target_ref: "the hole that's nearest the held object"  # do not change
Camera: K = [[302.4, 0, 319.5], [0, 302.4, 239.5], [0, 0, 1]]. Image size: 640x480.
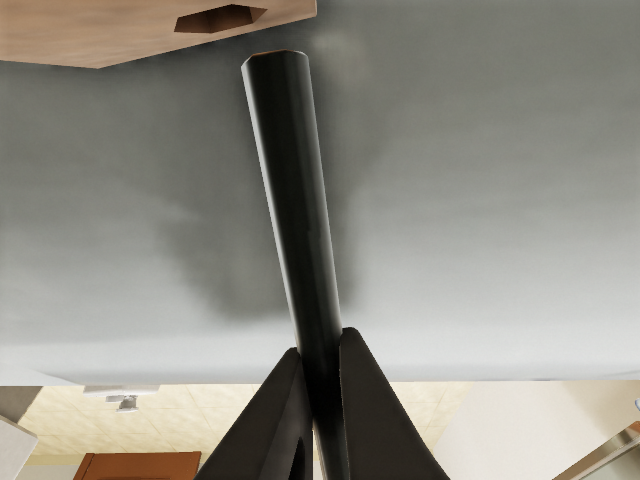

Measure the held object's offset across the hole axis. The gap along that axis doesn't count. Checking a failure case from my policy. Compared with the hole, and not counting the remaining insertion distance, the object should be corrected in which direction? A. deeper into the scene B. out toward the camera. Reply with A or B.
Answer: B

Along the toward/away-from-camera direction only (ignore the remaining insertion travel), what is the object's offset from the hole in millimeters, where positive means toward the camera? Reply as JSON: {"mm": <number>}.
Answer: {"mm": -4}

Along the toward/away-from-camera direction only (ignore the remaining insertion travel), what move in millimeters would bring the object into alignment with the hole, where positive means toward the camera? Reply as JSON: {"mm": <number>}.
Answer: {"mm": 4}

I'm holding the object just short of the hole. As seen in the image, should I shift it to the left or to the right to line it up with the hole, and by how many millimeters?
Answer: To the left, 5 mm

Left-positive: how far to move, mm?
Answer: 5 mm

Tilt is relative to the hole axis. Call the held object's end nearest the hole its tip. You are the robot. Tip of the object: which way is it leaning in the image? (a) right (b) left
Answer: a

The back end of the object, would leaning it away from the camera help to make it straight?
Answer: Yes

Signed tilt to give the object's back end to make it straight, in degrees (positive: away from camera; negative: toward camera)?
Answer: +4°

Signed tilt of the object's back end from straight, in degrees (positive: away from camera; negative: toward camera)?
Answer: -4°
